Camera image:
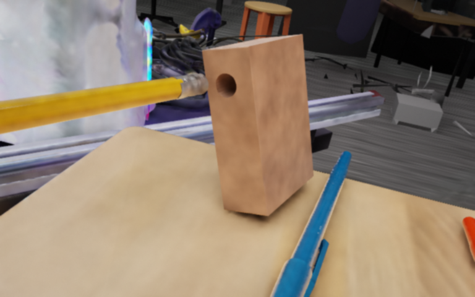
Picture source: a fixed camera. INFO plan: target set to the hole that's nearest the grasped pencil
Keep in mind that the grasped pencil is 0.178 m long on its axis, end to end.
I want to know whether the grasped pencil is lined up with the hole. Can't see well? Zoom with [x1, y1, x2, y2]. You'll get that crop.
[140, 50, 250, 160]
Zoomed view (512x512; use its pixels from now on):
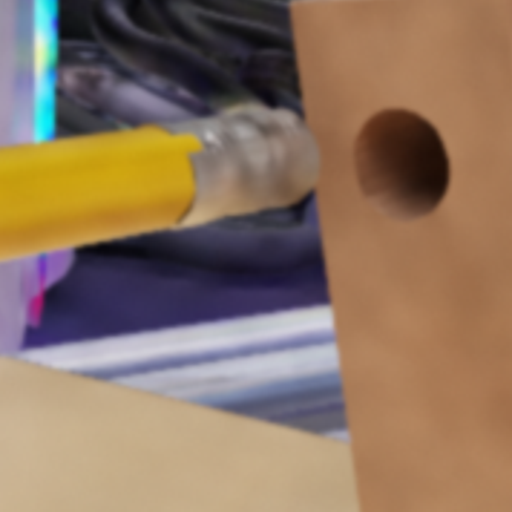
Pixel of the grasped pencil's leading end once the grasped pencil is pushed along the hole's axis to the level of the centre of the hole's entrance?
(350, 136)
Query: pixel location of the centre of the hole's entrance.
(400, 164)
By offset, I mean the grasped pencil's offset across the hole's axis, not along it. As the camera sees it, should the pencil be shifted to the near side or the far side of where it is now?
the near side
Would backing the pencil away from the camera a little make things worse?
Yes
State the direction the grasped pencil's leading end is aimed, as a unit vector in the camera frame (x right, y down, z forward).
[0.54, -0.22, 0.82]
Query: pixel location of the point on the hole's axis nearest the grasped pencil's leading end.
(331, 188)
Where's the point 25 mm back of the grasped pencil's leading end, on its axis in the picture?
(63, 194)
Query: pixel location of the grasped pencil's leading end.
(279, 157)
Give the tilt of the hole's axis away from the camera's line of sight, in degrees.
35°
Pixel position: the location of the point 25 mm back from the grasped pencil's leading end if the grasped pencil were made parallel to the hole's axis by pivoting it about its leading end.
(69, 221)
